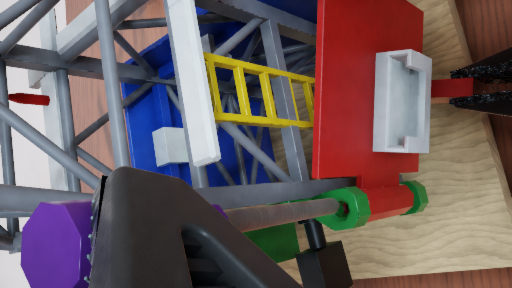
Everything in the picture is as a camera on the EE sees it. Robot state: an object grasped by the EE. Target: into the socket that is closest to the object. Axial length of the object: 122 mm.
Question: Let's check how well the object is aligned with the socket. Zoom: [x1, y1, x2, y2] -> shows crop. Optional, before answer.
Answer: [290, 150, 390, 250]
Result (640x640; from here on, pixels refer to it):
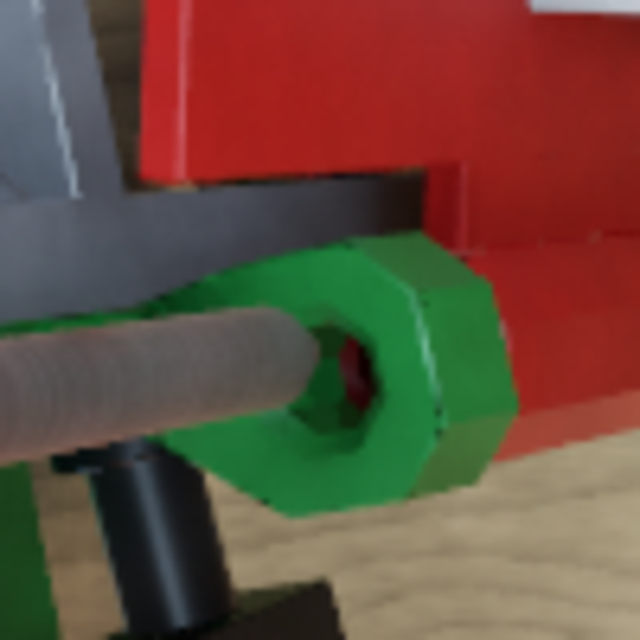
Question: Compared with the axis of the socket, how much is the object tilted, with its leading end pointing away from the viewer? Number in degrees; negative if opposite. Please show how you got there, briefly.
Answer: If it were straight, the object would be seen about 31° from end-on
It's seen about 22° from end-on
Its tail end leans 31 - 22 = 9° toward the viewer, so its leading end points away from the viewer
Answer: +9
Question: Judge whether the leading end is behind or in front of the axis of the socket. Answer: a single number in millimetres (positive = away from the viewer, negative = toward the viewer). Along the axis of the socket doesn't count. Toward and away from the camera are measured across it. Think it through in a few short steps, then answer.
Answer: Leading end at [302, 351], socket at [315, 381]
Gap along the axis ≈ 3.6 mm
Pushed straight in, it lands at [332, 346]
Its miss has a component of 23.4 px toward the viewer
Scale that way ≈ 14.19 px/mm
Offset = 23.4 / 14.19 = 1.6 mm
Answer: -1.6
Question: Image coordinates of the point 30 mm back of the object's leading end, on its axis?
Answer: [88, 386]
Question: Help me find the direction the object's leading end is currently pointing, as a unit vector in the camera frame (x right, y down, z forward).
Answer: [0.52, 0.05, 0.85]
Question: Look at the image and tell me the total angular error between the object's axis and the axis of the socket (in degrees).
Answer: 10 deg
